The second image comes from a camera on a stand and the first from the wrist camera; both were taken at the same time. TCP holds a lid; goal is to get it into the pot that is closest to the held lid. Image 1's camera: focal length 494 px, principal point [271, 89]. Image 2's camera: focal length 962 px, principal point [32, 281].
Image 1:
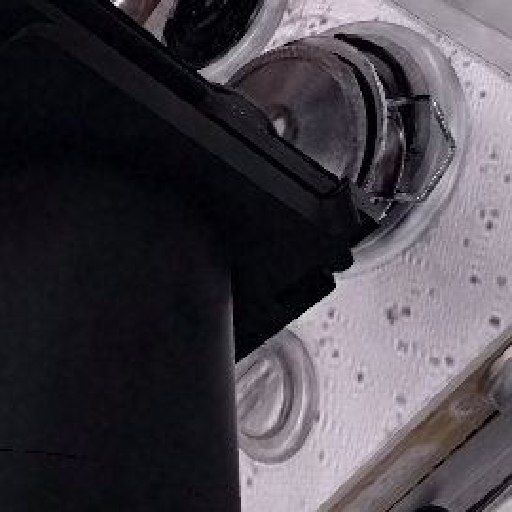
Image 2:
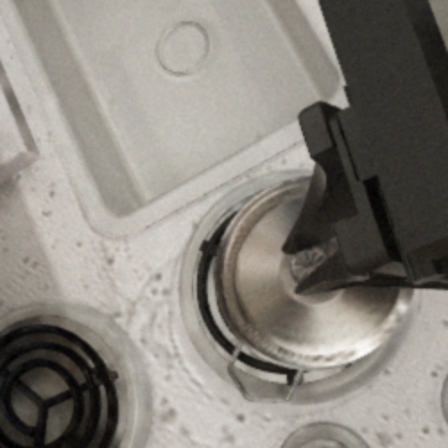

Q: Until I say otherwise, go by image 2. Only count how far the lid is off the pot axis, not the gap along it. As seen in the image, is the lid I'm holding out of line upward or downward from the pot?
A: downward
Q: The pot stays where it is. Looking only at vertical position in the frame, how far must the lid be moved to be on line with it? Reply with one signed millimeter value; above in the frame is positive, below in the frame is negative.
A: +2.7 mm
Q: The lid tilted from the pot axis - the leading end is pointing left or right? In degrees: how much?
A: Left, 2.4 degrees
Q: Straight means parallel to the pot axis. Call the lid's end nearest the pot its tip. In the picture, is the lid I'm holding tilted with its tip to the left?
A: Yes
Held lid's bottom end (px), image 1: [266, 145]
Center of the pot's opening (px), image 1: [280, 140]
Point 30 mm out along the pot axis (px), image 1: [231, 115]
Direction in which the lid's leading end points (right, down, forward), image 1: [0.62, 0.38, 0.69]
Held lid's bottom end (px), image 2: [315, 273]
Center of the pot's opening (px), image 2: [310, 271]
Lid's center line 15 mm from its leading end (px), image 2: [310, 267]
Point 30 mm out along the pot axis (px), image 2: [297, 261]
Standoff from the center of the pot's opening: 6.4 mm
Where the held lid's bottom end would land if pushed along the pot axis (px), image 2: [318, 275]
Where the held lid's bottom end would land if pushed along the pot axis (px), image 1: [276, 150]
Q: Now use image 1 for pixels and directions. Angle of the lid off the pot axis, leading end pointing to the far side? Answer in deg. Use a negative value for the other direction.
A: 3.3
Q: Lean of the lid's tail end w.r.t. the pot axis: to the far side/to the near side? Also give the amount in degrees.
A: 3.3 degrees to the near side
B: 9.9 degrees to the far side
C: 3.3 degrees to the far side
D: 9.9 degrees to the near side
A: A
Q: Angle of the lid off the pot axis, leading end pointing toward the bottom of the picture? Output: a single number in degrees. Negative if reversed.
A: 0.0
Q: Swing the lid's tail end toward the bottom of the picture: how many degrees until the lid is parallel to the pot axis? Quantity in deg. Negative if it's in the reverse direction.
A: 0.0
